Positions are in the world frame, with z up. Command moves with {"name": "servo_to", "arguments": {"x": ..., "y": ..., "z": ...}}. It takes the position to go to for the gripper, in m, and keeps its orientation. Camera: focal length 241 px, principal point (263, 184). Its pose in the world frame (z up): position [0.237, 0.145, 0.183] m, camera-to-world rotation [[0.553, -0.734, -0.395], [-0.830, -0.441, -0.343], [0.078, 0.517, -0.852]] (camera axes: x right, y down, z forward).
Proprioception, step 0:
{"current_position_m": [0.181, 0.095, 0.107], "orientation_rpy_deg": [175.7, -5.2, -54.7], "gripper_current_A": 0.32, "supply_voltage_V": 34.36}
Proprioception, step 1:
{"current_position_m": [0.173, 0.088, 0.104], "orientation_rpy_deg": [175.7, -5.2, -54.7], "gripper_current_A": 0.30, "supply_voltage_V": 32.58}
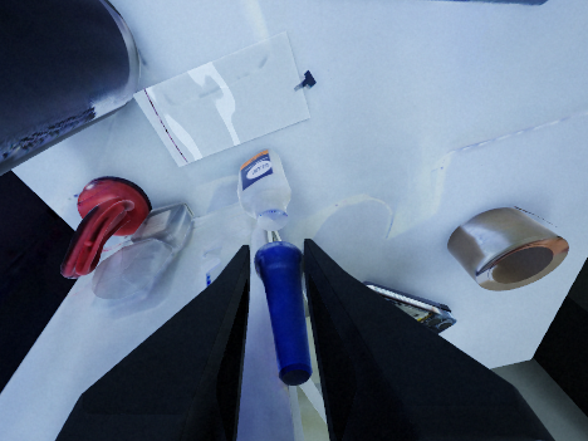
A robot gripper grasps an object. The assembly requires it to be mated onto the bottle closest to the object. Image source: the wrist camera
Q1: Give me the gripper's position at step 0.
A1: [0.181, 0.095, 0.107]

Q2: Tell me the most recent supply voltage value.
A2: 32.58 V

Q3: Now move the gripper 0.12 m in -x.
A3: {"name": "servo_to", "arguments": {"x": 0.053, "y": 0.088, "z": 0.104}}

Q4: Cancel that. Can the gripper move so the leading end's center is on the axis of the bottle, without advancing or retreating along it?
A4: {"name": "servo_to", "arguments": {"x": 0.172, "y": 0.086, "z": 0.104}}
